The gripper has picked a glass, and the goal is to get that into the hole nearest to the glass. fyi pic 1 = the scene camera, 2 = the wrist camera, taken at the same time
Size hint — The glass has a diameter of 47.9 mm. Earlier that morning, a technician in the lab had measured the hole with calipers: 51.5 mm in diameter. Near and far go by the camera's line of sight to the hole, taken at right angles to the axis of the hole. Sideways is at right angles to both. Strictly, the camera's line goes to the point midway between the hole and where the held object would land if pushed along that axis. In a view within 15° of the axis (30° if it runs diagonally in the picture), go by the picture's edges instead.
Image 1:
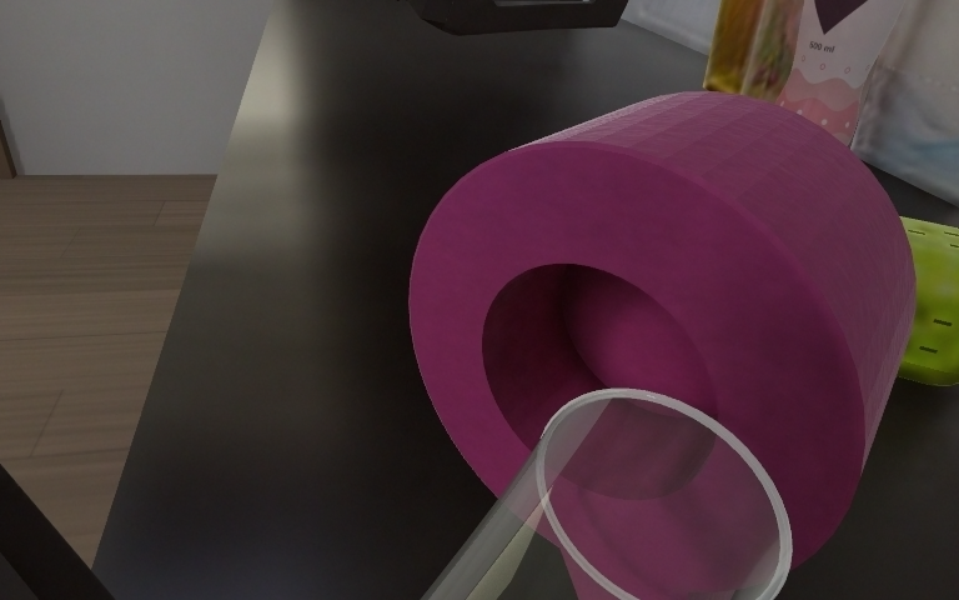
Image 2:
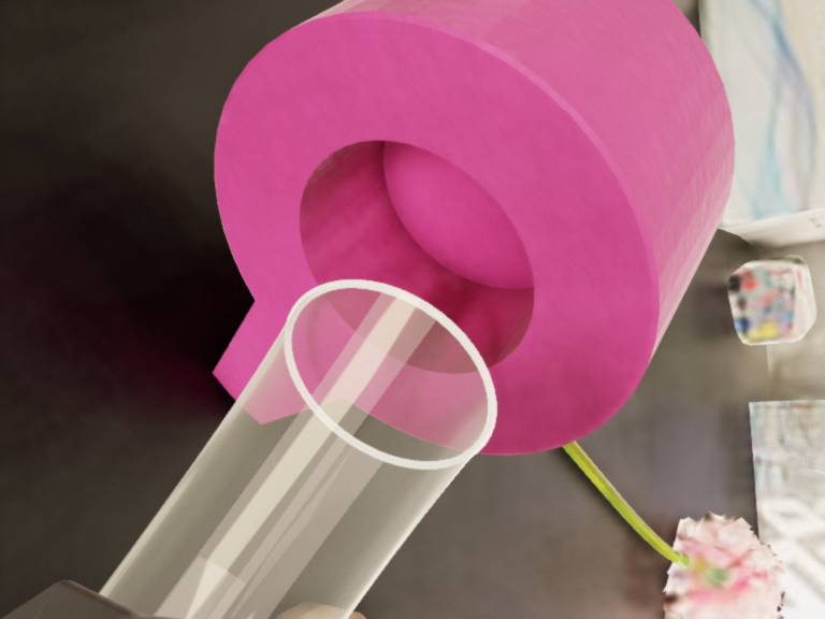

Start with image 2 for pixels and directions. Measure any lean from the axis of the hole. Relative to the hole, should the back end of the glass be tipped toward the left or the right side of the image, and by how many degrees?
Toward the left side, 3 degrees
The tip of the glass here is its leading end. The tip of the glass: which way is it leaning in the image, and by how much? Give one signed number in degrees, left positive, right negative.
3°
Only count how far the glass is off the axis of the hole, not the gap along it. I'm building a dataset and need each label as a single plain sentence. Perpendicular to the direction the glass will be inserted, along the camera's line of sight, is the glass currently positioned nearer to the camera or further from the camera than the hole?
It is positioned further from the camera.
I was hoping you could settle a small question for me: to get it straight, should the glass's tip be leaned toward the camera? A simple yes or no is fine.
Yes
